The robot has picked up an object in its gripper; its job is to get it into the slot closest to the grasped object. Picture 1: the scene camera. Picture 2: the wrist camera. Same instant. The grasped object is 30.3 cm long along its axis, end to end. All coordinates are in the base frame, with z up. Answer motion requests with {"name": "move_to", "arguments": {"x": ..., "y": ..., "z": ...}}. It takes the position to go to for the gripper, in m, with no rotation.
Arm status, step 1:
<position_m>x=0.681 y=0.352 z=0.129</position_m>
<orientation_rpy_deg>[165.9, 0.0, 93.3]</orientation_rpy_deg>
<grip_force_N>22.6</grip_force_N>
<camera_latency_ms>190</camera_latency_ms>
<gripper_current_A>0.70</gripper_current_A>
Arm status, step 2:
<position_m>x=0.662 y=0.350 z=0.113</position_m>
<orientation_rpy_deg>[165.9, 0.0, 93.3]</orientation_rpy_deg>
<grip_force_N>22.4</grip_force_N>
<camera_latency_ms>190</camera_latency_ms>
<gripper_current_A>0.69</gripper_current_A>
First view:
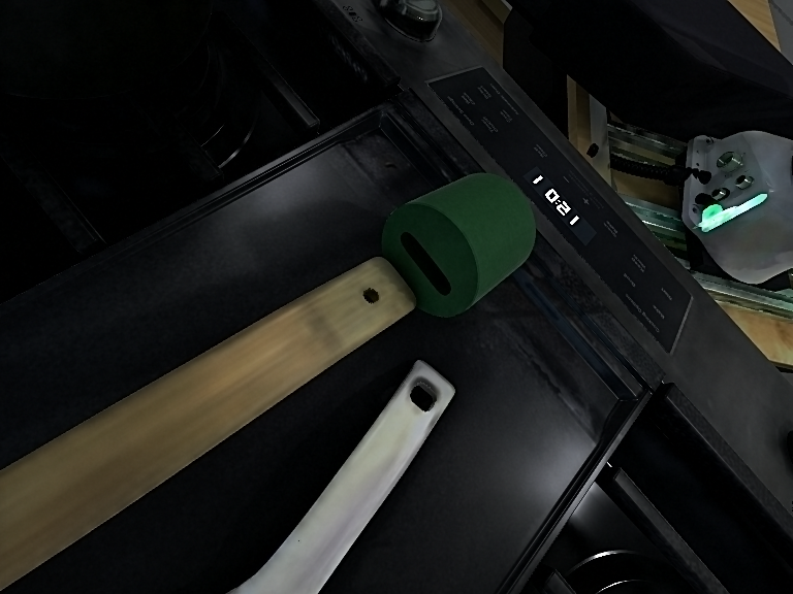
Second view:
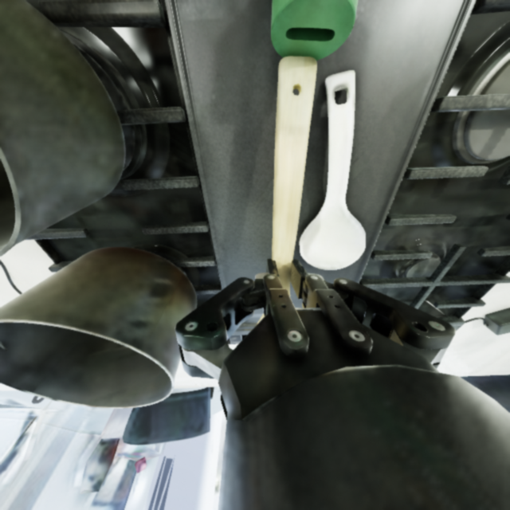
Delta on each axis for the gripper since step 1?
x=-0.019 y=-0.002 z=-0.016
